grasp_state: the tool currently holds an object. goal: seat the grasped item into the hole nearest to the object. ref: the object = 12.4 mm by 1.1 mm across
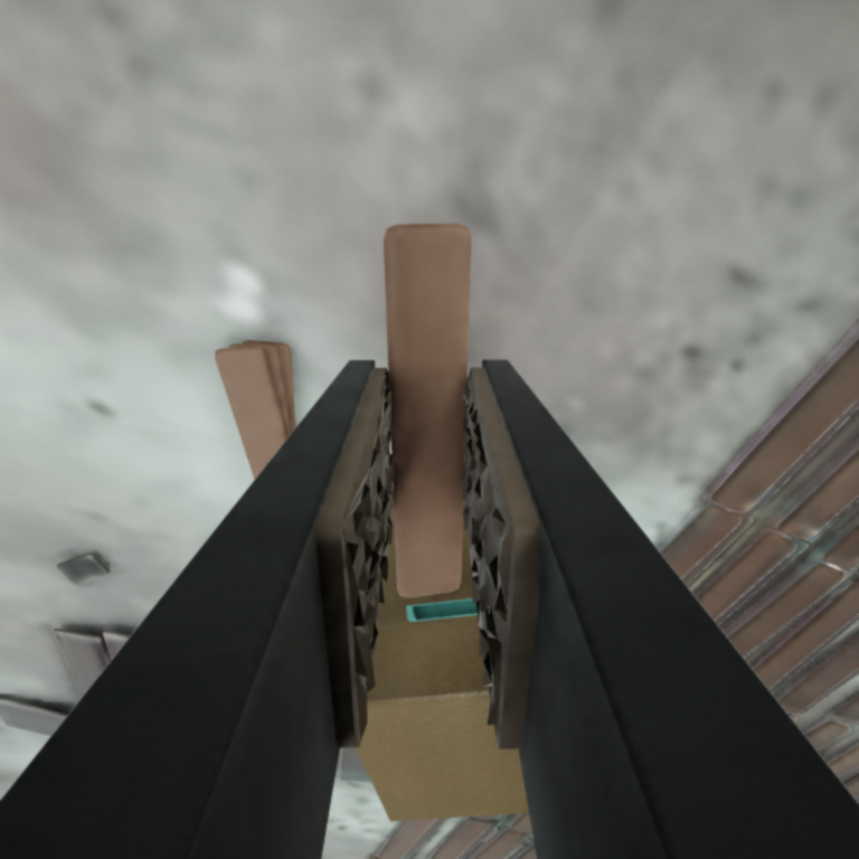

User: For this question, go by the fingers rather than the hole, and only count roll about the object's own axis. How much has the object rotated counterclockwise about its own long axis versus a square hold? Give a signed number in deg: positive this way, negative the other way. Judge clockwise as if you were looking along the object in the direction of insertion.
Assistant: 11

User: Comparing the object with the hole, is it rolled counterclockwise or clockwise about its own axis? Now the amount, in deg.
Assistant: counterclockwise, 13°

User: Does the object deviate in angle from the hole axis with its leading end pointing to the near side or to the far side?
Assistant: near side

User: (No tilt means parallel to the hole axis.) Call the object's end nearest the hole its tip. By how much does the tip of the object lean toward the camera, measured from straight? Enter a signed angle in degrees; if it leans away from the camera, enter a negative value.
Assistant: 3°

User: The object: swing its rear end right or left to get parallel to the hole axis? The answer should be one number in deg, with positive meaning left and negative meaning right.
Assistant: 11

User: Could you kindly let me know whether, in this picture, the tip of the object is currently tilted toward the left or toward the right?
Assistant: The tip is tilted toward the left.

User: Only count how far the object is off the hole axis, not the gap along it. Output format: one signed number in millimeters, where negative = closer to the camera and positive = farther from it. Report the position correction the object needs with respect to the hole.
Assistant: 4.5

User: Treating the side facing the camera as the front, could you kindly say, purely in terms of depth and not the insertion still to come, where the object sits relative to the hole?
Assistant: In front of it
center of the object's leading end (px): [430, 594]
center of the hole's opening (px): [446, 609]
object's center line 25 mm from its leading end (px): [429, 481]
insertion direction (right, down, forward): [0.18, 0.85, 0.49]
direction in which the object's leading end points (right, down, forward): [0.00, 0.91, 0.42]
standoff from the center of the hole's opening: 10.3 mm
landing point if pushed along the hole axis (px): [439, 630]
